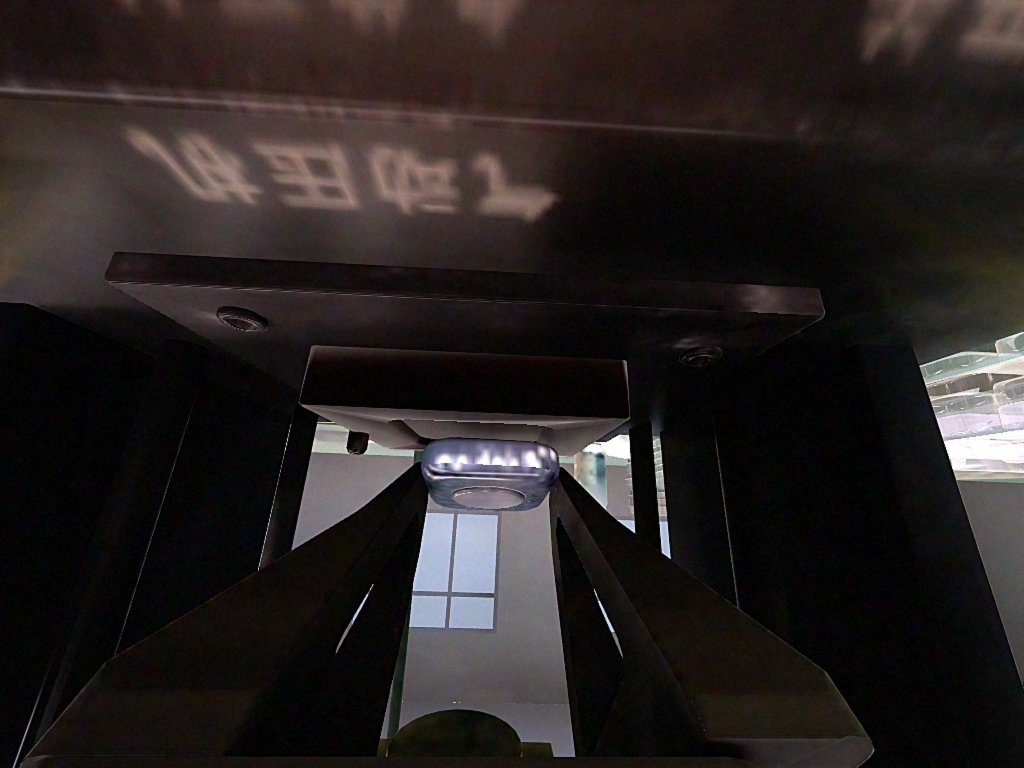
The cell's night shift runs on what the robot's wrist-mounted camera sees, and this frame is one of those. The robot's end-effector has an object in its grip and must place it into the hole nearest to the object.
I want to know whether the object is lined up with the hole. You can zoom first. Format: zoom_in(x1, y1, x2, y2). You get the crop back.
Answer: zoom_in(320, 290, 710, 680)
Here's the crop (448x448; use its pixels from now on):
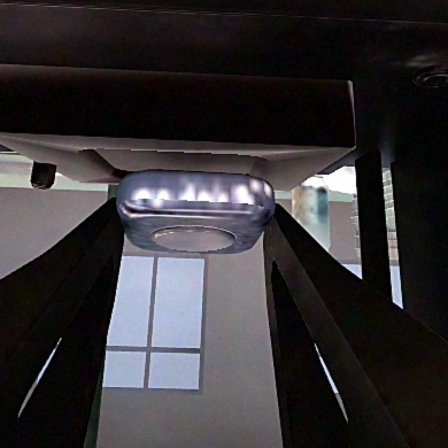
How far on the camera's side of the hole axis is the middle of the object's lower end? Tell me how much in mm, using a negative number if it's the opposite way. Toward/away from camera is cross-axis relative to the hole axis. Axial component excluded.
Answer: 3.1
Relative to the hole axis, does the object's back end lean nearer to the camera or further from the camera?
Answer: Nearer
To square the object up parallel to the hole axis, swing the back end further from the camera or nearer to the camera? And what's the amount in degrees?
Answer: Further, 14°
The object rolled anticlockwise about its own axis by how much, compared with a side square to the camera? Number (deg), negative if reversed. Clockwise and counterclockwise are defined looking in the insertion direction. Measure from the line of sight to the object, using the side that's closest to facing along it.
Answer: -2
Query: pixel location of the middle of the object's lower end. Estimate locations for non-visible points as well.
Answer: (195, 200)
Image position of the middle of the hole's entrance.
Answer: (178, 170)
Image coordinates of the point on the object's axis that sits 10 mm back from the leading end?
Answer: (193, 236)
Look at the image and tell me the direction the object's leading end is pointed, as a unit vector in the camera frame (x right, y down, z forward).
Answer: [0.02, -0.85, 0.52]
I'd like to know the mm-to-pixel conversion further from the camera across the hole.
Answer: 0.6
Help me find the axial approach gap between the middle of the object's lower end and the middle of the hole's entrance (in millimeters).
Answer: 8.6 mm
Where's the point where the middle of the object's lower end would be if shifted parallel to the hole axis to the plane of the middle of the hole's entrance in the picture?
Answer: (196, 169)
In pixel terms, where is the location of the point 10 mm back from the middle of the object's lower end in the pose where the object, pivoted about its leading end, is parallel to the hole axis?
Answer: (193, 237)
